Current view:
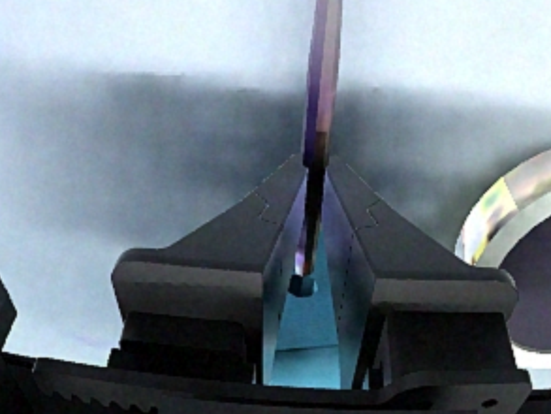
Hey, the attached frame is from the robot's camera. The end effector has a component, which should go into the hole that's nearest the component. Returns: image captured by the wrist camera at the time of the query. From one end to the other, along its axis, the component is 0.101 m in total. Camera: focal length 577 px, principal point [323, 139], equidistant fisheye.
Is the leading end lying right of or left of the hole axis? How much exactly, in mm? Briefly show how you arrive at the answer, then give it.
Leading end at [304, 270], hole at [300, 285]
Gap along the axis ≈ 6.8 mm
Pushed straight in, it lands at [301, 286]
Its miss has a component of 0.7 px right
Scale that way ≈ 3.14 px/mm
Offset = 0.7 / 3.14 = 0.2 mm
=> 0.2 mm right
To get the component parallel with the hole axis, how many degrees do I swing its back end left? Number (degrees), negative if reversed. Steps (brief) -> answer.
Leading end at [304, 270]
50 mm back along its center line: [317, 125]
If it were straight, that would be at [329, 128]
The difference has a component of 11.5 px left
At about 3.75 px/mm, that's 11.5 / 3.75 = 3.1 mm
Its back end leans asin(3.1 / 50) = 4° that way, so its leading end points right
=> -4
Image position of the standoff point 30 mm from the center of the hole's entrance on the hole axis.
[313, 209]
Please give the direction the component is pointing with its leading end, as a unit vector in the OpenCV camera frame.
[-0.09, 0.89, 0.44]
